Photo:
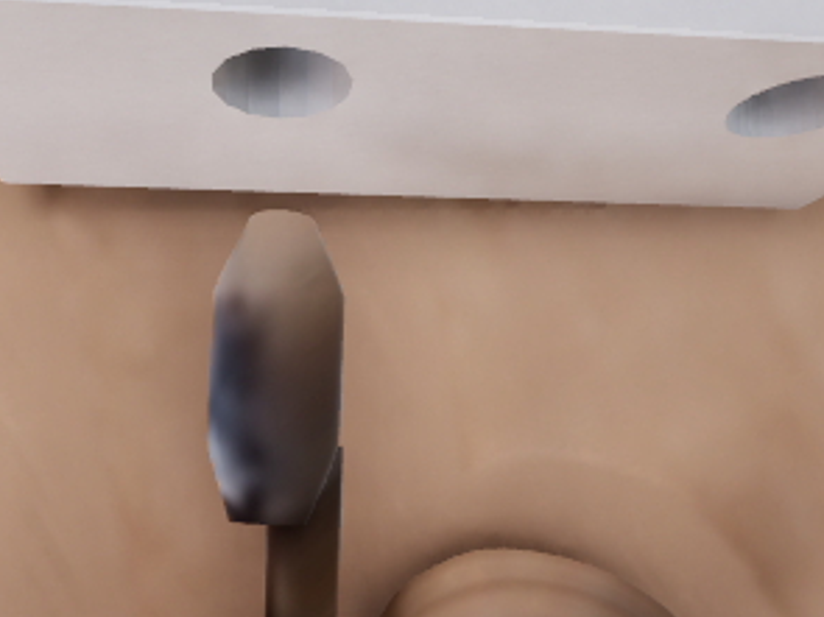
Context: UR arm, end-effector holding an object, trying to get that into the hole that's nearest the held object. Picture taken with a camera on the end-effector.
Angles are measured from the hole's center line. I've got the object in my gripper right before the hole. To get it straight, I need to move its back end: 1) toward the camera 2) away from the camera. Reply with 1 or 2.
1
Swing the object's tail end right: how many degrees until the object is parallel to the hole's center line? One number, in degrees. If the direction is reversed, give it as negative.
2
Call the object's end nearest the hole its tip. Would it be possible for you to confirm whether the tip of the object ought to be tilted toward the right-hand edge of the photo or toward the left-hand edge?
It ought to be tilted toward the left-hand edge.
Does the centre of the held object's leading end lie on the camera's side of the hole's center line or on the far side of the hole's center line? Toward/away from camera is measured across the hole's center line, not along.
far side
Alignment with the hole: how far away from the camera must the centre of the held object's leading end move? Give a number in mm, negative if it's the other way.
-4
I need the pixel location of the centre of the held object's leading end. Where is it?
(282, 220)
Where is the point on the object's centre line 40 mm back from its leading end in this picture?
(272, 514)
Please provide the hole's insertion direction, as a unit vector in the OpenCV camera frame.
[0.00, -1.00, 0.10]
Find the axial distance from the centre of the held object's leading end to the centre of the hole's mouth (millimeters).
17 mm
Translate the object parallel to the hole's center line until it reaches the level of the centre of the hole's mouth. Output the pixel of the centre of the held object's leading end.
(282, 98)
